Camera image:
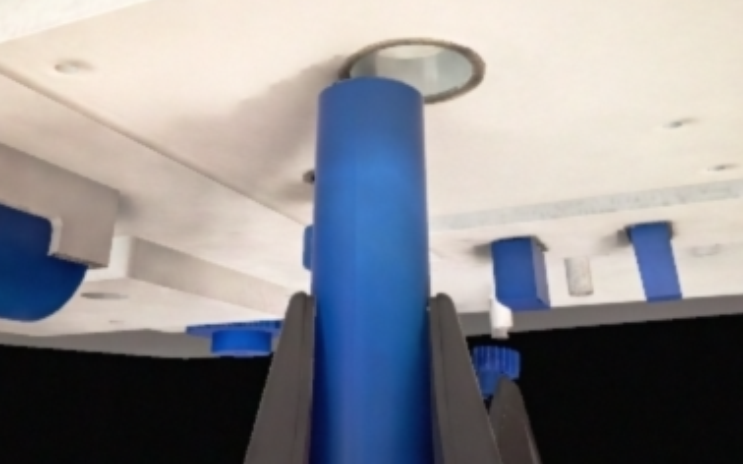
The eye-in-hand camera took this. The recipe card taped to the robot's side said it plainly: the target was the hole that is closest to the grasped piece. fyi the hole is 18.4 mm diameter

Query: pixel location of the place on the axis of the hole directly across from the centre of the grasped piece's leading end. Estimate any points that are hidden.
(412, 103)
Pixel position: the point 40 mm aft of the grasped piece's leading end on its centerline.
(370, 394)
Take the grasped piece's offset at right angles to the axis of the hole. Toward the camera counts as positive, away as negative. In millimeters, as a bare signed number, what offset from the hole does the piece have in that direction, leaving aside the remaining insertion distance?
1.9
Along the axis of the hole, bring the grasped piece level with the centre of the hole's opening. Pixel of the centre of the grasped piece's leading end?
(370, 70)
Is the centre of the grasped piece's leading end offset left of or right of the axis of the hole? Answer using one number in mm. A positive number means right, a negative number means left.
-6.2
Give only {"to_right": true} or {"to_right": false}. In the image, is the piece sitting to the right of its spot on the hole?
{"to_right": false}
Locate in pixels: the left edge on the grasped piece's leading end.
(317, 99)
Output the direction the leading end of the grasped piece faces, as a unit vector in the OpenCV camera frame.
[0.01, -0.91, 0.42]
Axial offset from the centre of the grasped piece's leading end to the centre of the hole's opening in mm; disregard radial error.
4.8 mm
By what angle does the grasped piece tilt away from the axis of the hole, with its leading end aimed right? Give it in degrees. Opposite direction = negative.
0
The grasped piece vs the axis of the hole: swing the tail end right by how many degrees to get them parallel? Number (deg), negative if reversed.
0
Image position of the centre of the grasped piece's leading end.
(370, 98)
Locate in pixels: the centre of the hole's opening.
(410, 74)
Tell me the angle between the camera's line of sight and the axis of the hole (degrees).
63 degrees
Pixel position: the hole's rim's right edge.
(472, 73)
